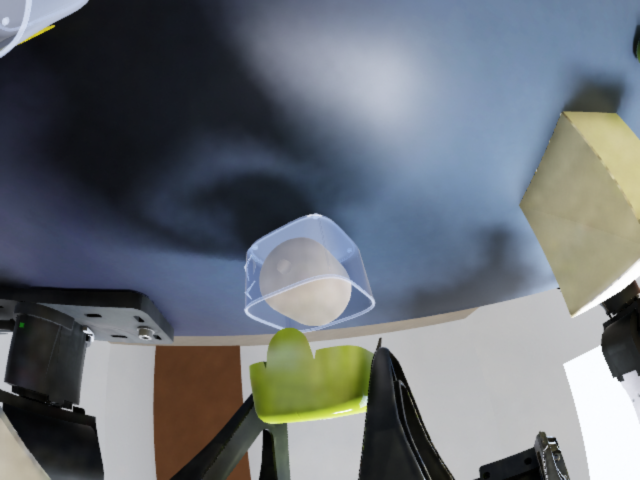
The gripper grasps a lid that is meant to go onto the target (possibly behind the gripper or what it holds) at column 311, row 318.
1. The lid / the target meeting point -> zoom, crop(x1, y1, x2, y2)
crop(230, 270, 430, 470)
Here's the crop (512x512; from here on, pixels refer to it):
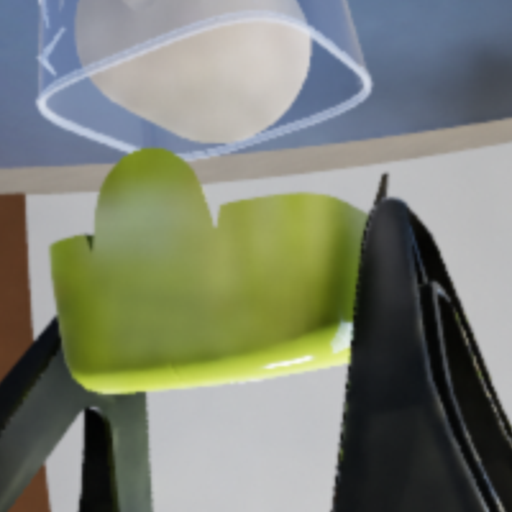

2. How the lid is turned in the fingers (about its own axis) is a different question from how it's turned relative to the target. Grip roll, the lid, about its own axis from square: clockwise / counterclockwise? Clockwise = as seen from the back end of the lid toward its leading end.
Clockwise

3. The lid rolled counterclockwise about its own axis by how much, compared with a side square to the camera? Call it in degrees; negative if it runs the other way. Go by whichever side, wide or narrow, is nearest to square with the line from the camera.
23

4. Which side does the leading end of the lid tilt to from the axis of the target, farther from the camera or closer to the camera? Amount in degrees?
1° closer

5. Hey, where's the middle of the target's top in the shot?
(209, 125)

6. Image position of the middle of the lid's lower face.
(216, 183)

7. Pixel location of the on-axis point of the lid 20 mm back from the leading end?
(235, 310)

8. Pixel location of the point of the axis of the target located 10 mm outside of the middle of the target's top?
(218, 184)

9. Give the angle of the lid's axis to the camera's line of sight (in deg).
74

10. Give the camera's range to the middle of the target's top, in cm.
12.0 cm

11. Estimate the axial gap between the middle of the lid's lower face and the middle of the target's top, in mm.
10

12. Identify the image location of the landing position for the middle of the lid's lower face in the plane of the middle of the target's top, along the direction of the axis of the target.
(208, 125)
